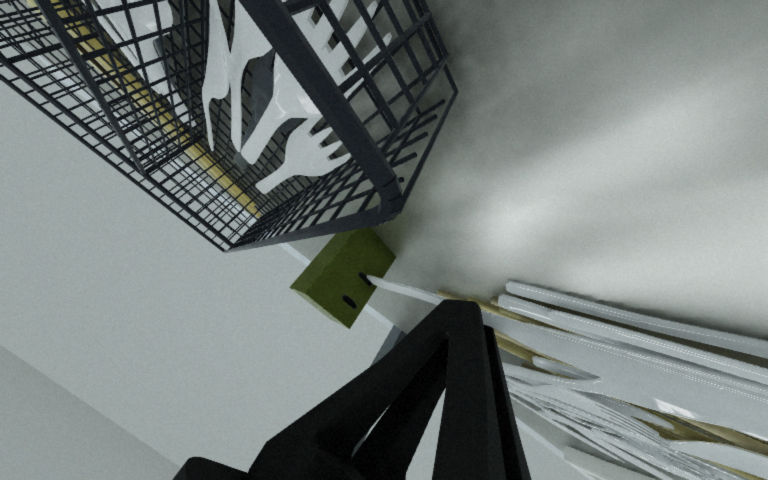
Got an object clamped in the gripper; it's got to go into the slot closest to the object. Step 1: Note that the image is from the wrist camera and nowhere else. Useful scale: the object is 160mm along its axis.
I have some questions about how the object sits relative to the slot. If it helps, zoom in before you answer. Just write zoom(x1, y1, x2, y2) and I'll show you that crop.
zoom(330, 240, 430, 340)
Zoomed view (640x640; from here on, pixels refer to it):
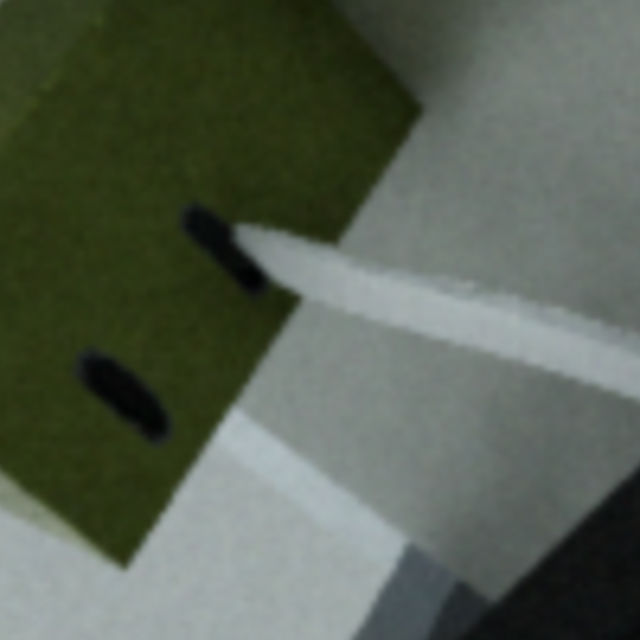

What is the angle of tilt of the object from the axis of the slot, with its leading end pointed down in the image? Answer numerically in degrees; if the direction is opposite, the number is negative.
-6

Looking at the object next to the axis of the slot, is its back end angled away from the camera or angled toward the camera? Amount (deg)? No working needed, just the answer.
toward, 3 degrees

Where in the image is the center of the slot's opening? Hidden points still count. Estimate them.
[228, 248]

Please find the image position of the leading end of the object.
[257, 253]

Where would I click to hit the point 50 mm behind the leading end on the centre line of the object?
[590, 373]

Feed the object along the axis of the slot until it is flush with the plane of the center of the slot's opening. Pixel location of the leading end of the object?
[225, 248]

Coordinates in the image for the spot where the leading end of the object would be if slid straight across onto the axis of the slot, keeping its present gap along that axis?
[260, 253]
